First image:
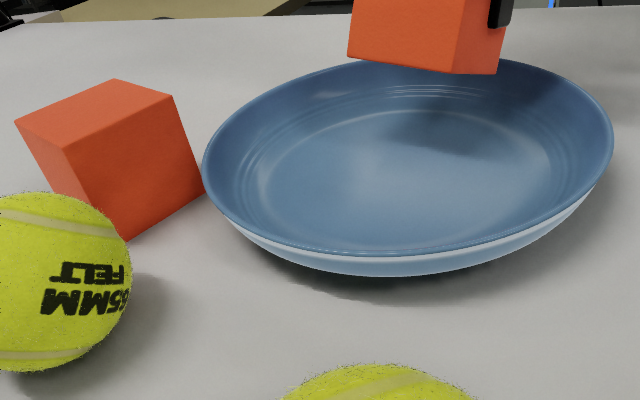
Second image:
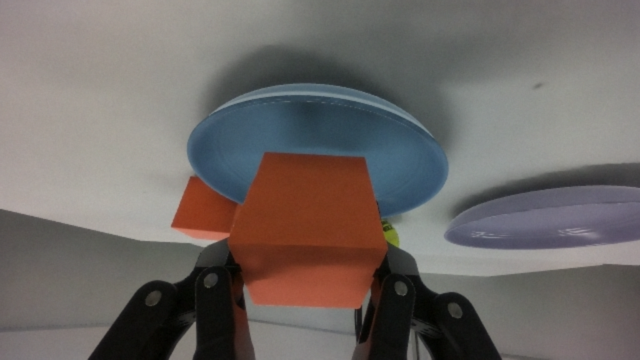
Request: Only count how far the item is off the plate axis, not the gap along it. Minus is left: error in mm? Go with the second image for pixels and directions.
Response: -1.7 mm
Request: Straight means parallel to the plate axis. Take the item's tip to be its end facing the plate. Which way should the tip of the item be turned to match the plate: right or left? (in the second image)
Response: Right
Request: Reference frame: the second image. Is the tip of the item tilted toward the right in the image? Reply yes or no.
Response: no
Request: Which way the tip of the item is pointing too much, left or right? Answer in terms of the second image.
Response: It points too much to the left.
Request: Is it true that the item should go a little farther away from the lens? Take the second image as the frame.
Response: Yes
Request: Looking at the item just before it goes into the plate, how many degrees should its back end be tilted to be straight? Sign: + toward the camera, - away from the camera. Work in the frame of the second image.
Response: -22°
